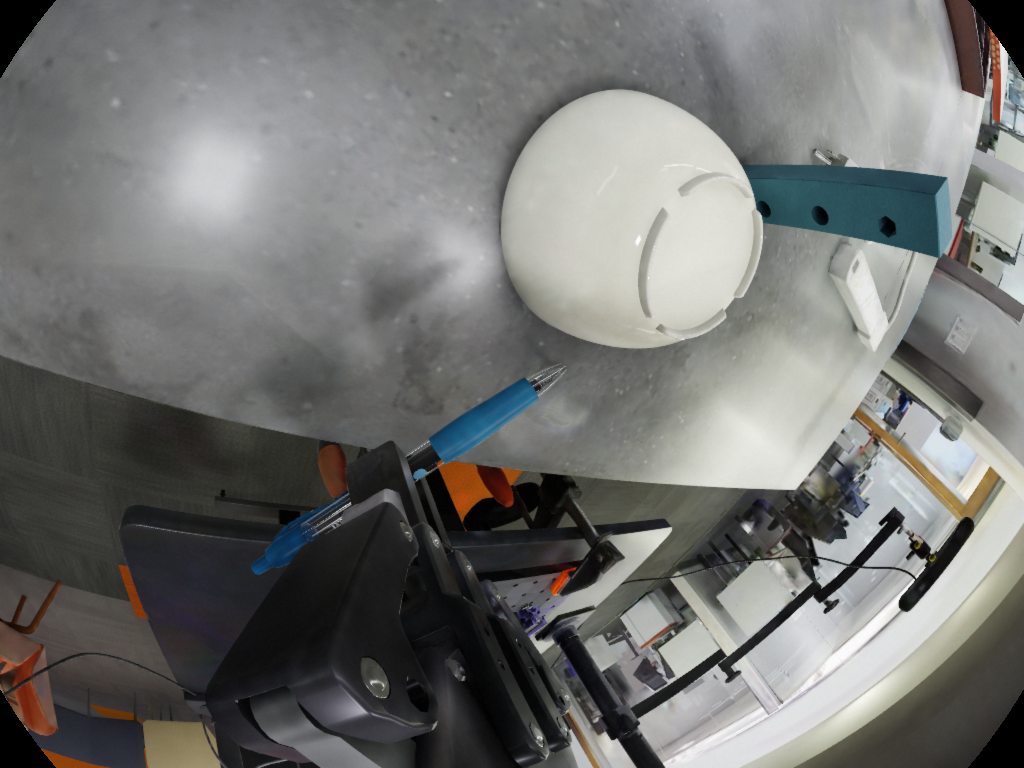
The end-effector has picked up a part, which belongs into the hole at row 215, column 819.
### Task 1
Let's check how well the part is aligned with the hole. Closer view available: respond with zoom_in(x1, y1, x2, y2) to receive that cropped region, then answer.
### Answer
zoom_in(360, 0, 940, 580)
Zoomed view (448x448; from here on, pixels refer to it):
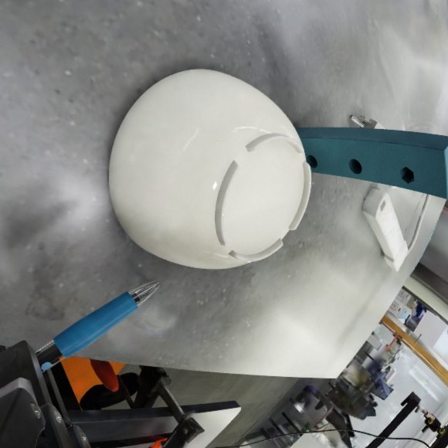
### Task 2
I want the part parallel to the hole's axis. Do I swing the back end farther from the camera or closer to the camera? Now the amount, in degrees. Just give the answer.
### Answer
8° farther
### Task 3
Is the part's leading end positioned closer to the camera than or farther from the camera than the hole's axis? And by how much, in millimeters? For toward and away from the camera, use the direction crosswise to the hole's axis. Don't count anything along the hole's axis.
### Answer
2.3 mm closer
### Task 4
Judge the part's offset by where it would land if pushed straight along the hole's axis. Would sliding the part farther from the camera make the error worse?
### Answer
No
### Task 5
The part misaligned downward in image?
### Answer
No
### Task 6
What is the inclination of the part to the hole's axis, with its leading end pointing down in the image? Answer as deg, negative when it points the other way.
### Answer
1
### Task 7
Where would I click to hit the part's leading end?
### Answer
[157, 283]
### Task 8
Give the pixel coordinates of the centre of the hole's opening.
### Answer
[355, 166]
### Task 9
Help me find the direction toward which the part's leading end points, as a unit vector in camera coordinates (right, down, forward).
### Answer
[0.83, -0.54, 0.15]
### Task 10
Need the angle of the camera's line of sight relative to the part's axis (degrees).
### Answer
74
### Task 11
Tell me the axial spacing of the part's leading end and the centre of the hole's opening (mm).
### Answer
153.0
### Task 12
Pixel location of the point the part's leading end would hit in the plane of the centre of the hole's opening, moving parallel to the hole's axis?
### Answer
[344, 147]
